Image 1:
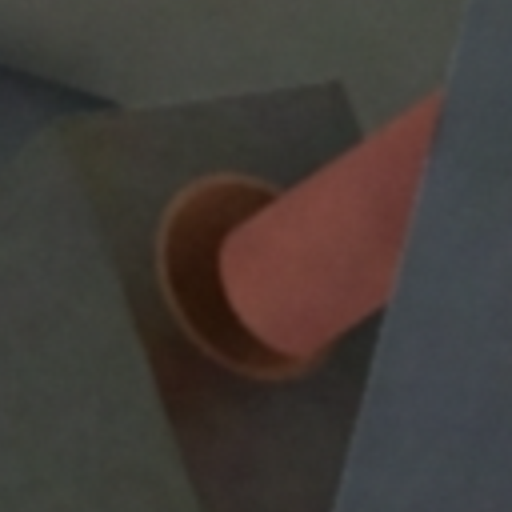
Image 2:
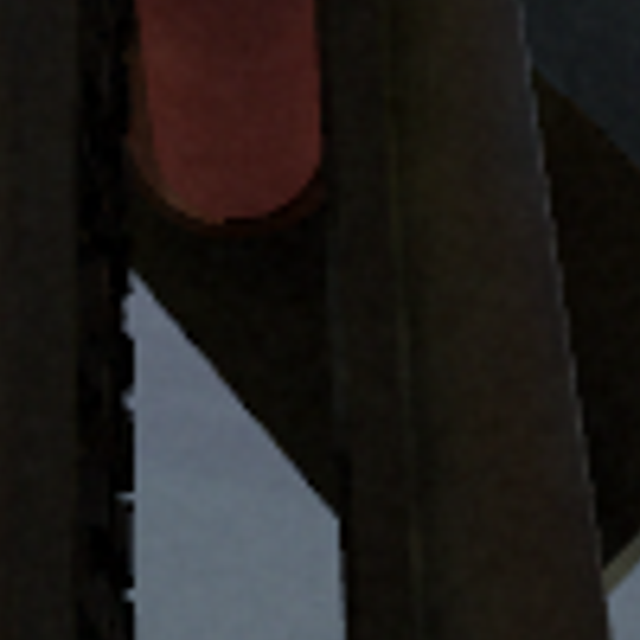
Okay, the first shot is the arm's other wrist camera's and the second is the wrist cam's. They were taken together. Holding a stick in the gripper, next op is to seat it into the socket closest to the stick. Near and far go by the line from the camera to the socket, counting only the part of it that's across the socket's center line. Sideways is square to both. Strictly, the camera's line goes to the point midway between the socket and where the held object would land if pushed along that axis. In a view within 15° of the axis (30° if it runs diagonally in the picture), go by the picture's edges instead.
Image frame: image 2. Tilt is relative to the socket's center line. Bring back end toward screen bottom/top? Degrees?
Toward screen bottom, 13°
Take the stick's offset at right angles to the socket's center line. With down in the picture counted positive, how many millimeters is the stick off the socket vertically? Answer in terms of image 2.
2.6 mm
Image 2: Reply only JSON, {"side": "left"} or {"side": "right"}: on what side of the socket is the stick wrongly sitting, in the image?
{"side": "right"}
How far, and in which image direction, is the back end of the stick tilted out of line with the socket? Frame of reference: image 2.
9° to the right
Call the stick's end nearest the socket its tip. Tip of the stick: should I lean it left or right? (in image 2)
Right.
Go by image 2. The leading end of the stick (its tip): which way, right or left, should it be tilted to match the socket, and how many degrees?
Right, 9°
